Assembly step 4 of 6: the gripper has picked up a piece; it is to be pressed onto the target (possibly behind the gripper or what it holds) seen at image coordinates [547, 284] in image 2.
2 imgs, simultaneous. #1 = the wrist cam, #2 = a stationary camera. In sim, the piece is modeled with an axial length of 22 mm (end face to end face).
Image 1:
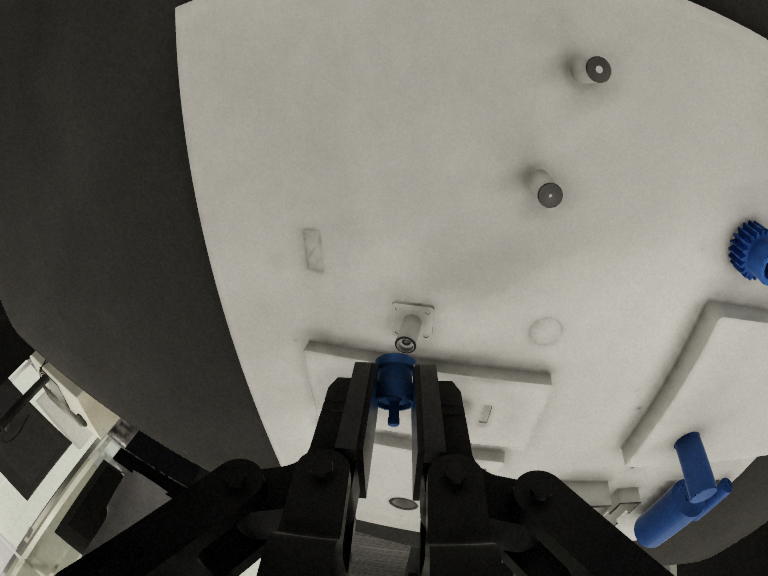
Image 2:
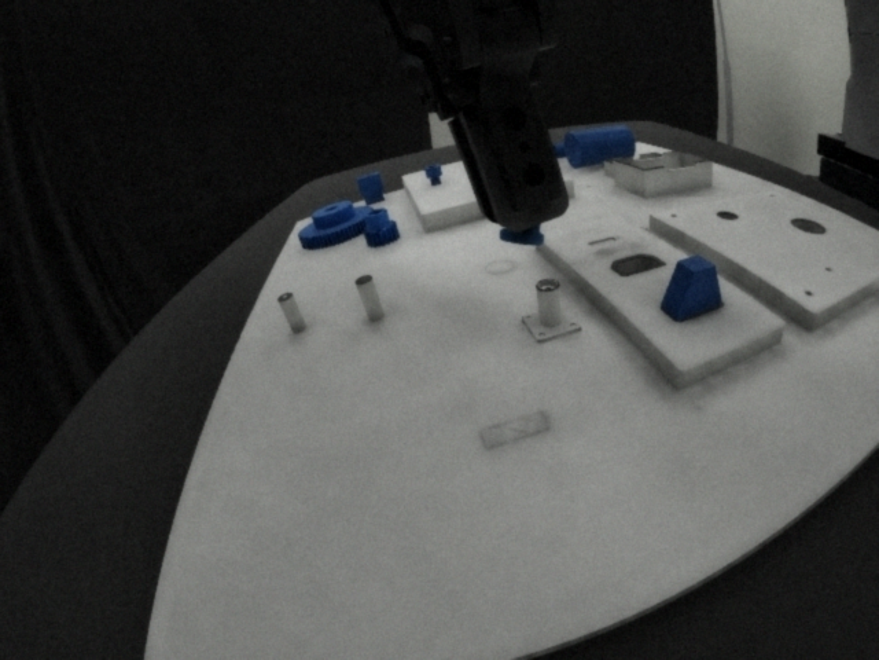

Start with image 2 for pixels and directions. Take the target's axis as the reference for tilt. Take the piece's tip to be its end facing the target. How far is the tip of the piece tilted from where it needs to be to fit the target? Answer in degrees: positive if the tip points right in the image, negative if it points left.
-14°
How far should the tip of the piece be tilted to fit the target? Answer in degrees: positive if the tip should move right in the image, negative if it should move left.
+14°
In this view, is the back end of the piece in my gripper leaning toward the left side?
No
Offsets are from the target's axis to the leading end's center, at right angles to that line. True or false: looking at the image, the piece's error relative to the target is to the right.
False
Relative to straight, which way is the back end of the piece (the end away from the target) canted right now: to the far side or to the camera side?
Far side
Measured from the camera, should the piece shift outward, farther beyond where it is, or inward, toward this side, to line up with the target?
Outward
